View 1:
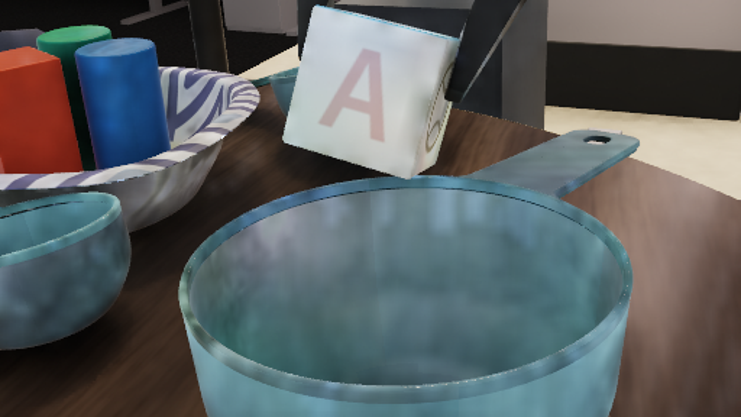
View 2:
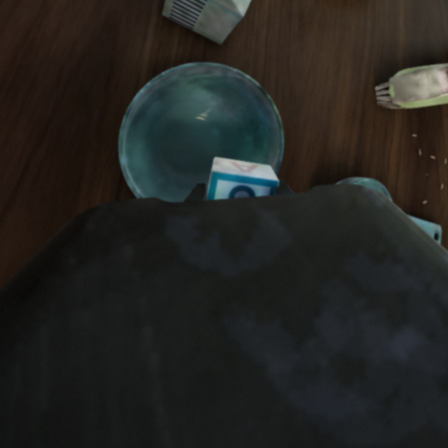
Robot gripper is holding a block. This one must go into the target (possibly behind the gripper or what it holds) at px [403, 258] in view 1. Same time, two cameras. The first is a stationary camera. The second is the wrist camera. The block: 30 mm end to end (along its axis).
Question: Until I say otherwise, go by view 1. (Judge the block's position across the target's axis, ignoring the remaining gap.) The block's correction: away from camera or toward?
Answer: Toward the camera.
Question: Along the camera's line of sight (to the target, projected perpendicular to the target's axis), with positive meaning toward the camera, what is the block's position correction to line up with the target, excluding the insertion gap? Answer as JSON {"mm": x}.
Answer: {"mm": 28.3}
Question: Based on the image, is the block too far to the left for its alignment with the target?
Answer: Yes
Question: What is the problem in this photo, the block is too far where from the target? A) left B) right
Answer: A
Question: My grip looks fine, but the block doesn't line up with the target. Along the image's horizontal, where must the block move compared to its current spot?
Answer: To the right of it.
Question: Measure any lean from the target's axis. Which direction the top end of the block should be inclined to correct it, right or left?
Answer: It should be inclined to the left.
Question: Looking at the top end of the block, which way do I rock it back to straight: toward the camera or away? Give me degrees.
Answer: Toward the camera, 12°
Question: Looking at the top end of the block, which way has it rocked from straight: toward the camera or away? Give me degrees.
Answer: Away from the camera, 12°
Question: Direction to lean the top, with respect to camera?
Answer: Toward the camera.
